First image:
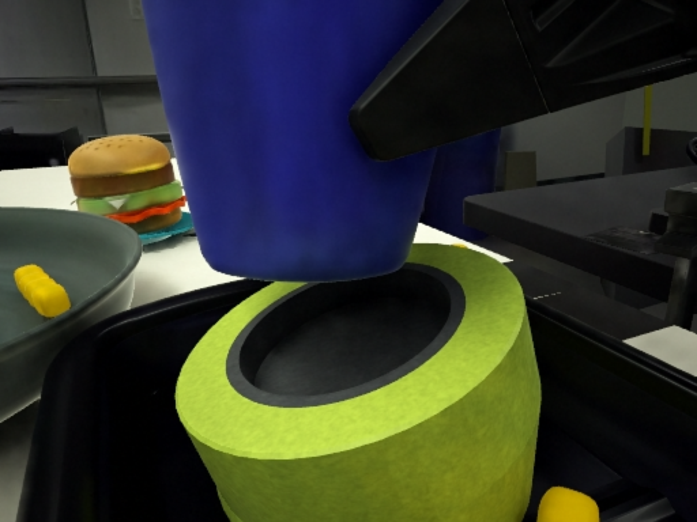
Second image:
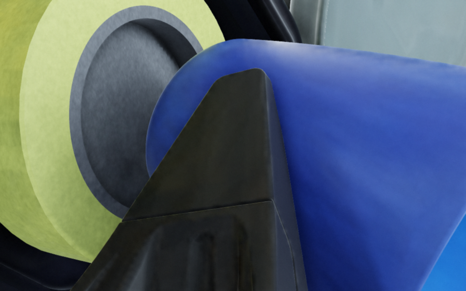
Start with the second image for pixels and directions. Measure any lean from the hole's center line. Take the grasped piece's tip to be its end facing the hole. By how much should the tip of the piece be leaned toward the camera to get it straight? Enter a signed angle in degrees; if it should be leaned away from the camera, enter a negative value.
8°

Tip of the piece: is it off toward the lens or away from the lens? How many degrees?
Away from the lens, 8°

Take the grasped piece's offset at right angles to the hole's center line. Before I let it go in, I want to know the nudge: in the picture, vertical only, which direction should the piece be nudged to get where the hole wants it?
Up

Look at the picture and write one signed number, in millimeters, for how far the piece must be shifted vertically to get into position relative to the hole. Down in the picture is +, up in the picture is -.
-1.9 mm

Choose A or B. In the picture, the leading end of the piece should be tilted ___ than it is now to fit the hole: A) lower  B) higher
A

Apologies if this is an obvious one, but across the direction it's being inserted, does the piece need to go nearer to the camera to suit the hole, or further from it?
nearer

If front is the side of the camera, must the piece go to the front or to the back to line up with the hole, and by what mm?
To the front, 6.4 mm.
